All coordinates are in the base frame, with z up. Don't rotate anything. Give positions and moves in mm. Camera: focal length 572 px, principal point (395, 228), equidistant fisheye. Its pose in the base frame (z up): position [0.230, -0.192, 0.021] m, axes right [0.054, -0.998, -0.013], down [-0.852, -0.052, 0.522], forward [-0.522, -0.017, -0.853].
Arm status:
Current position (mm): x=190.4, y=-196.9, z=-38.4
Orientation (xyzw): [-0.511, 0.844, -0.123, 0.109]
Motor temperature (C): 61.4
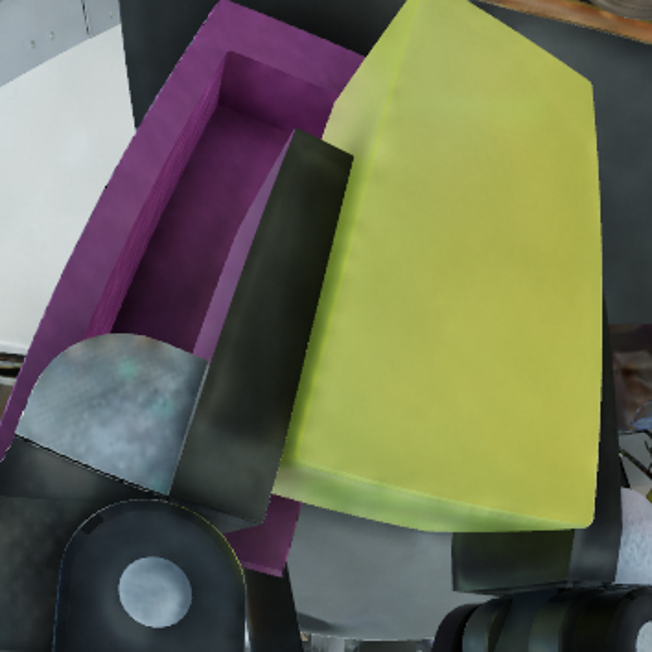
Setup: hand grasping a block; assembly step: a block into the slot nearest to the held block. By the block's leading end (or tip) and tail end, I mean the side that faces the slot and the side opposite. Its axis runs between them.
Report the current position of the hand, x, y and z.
x=190.4, y=-196.9, z=-38.4
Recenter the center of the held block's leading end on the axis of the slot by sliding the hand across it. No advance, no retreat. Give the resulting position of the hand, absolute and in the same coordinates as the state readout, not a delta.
x=202.0, y=-178.2, z=-44.5
